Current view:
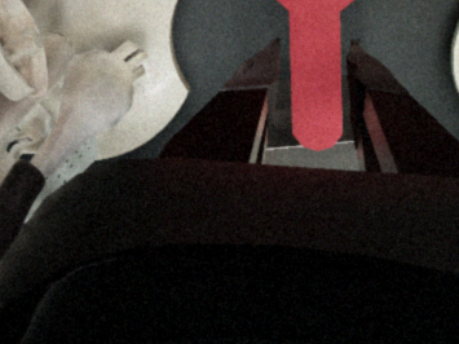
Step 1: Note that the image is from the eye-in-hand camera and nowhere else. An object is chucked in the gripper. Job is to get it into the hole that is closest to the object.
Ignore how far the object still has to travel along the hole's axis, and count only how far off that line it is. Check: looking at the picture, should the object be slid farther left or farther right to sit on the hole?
Farther left

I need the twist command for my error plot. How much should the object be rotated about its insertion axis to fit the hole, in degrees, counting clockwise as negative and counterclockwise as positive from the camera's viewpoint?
9°

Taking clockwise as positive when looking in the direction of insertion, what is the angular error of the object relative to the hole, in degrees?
9°

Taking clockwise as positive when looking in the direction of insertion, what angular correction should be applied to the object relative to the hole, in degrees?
-9°

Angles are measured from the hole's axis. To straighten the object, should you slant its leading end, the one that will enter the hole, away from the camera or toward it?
toward

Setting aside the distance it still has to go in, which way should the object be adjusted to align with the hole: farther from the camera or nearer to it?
Farther
